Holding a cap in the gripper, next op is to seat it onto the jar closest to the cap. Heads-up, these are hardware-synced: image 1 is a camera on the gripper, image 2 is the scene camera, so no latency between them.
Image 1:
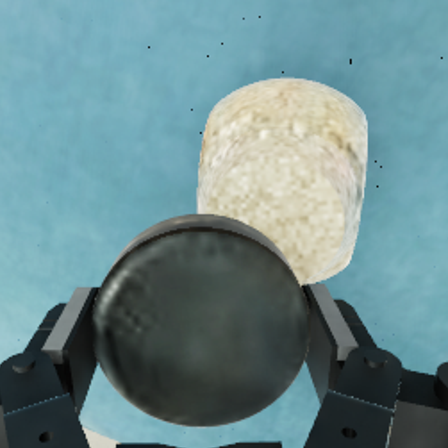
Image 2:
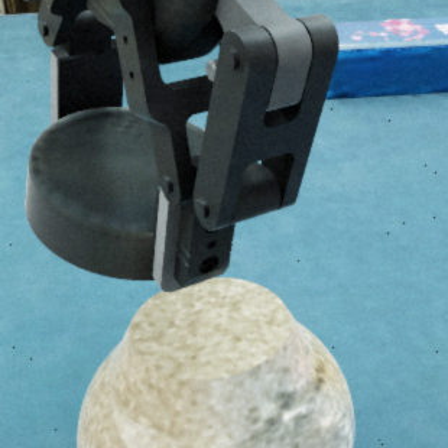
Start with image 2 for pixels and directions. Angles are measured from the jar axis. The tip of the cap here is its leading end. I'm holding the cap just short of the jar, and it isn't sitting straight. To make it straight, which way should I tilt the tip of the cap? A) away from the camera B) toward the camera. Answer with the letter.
B
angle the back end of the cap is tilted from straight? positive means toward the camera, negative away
+8°
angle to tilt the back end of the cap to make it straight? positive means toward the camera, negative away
-8°
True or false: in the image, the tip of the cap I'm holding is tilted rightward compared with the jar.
False
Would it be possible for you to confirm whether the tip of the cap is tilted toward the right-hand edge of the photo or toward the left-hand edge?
It is tilted toward the left-hand edge.
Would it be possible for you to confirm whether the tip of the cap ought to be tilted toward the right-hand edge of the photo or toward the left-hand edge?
It ought to be tilted toward the right-hand edge.
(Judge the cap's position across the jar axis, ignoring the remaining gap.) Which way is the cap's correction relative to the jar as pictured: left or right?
Right
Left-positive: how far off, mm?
21.5 mm
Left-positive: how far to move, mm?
-21.5 mm
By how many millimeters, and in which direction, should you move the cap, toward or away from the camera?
12.1 mm toward the camera
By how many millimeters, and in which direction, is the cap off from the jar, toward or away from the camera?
12.1 mm away from the camera
